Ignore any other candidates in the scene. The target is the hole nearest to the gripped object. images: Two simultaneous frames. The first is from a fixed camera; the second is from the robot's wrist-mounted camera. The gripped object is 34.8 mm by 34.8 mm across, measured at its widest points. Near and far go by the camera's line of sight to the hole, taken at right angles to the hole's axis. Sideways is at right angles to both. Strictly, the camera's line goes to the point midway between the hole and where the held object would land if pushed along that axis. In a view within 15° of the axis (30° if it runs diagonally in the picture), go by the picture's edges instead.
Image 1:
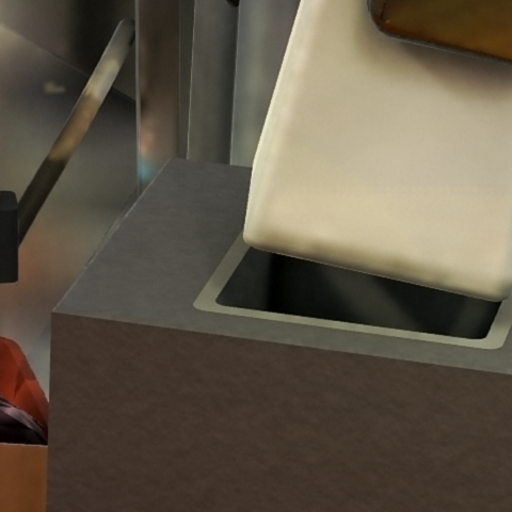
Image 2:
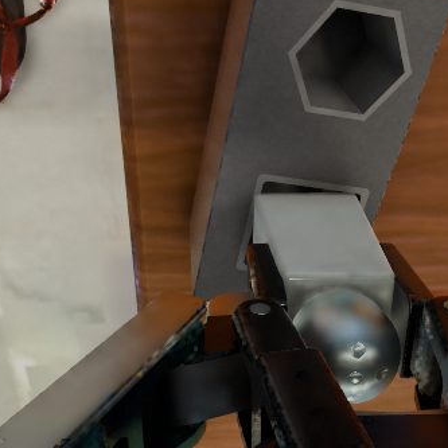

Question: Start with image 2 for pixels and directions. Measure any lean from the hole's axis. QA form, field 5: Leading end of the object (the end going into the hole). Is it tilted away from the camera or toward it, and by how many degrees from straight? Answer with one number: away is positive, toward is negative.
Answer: 10°
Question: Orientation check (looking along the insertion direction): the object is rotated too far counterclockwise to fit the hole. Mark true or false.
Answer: True
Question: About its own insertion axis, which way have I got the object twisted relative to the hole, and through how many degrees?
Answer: Counterclockwise, through 10 degrees.
